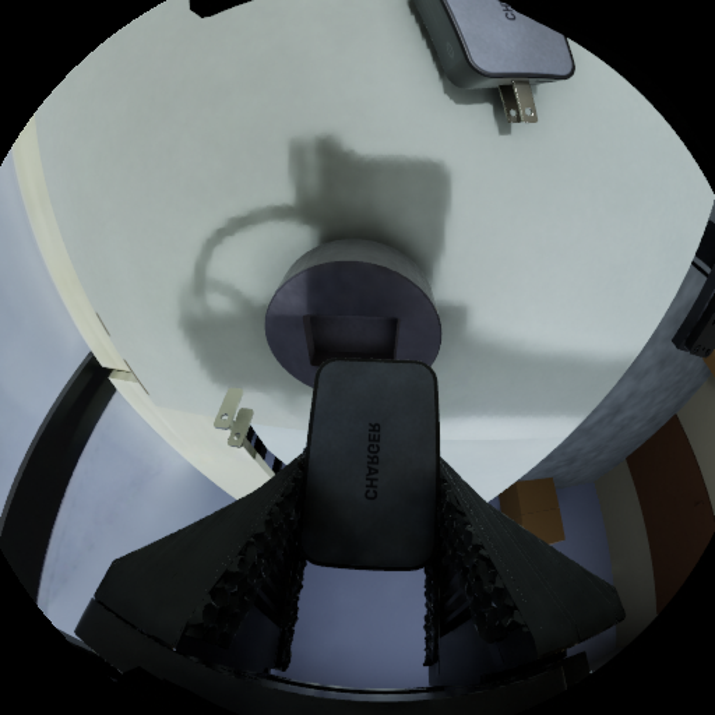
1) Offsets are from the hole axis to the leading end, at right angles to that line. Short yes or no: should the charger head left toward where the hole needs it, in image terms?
Yes

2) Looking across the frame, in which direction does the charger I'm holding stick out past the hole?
To the right.

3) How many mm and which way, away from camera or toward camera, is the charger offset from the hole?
9.6 mm toward the camera.

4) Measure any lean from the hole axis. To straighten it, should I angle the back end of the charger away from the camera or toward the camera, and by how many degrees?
Toward the camera, 17.1 degrees

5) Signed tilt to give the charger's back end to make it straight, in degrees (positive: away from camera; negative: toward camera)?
-17.1°

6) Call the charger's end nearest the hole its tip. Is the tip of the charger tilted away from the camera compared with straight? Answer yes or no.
no
